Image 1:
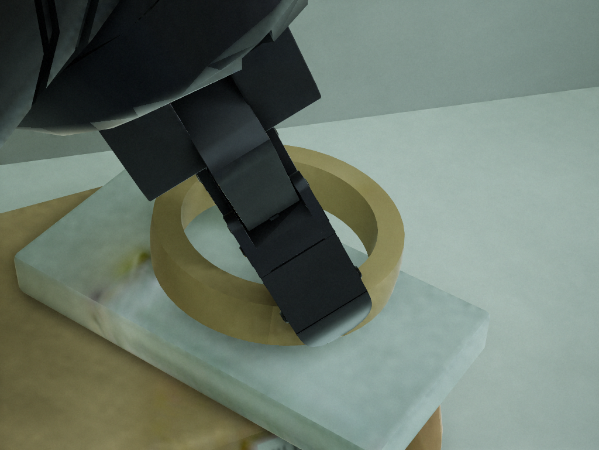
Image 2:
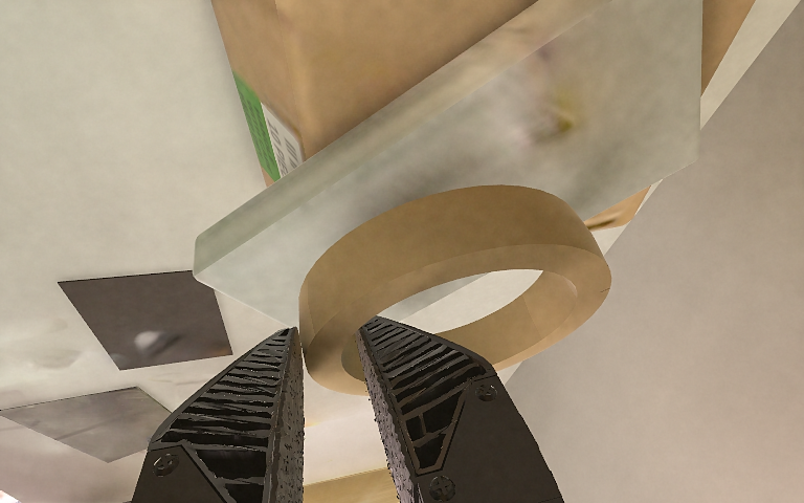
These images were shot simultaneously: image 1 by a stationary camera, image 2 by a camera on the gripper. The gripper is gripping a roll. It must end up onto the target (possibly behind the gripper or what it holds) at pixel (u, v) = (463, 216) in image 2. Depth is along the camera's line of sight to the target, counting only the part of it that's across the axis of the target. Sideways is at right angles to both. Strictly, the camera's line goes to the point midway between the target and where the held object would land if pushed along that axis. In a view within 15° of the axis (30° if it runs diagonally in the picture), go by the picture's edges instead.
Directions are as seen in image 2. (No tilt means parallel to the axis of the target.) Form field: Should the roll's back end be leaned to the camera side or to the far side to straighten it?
The back end should be leaned 5° to the camera side.
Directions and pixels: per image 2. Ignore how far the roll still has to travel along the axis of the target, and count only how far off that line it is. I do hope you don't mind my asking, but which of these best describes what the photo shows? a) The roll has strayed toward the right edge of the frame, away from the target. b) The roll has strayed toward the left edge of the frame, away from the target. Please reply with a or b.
b
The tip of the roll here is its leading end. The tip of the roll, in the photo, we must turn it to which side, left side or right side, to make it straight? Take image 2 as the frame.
left
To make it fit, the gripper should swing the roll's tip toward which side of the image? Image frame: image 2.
Left
